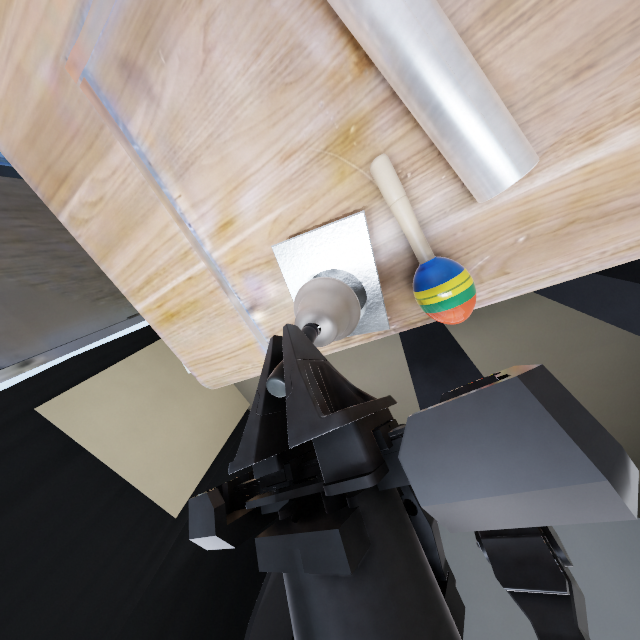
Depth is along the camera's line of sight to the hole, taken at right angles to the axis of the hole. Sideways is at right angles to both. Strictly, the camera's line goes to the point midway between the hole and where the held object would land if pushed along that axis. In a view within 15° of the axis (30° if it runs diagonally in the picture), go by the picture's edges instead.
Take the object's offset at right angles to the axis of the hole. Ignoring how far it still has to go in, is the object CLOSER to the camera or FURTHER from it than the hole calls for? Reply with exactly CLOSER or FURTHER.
FURTHER
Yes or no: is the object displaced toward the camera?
No
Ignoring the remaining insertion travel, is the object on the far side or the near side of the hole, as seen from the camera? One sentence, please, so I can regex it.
It is on the far side.
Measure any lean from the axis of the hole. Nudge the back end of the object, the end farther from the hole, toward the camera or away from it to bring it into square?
Away from it
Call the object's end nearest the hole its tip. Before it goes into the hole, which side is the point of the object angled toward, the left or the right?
It's angled toward the right.
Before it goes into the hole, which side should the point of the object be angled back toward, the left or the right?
It should be angled back toward the left.
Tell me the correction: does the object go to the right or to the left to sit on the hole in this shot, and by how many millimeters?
To the right, 4 millimeters
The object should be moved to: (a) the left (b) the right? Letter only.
b
